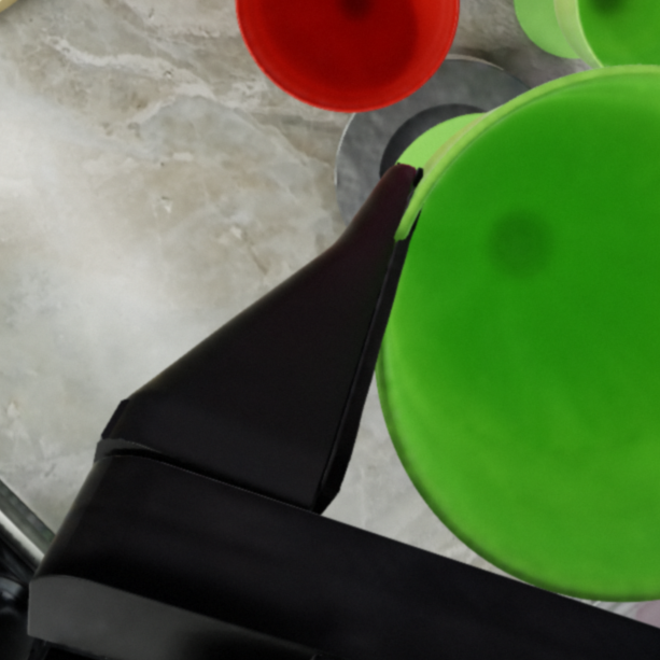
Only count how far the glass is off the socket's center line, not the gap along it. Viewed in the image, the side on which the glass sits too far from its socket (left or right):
Left
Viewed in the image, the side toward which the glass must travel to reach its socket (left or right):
Right
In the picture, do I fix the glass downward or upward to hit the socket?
Fix it downward in the picture.
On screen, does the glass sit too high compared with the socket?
Yes
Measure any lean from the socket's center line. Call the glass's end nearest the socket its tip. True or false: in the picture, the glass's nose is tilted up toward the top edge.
False
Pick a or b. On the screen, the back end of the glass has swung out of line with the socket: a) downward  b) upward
b
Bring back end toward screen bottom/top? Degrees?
Toward screen bottom, 9°
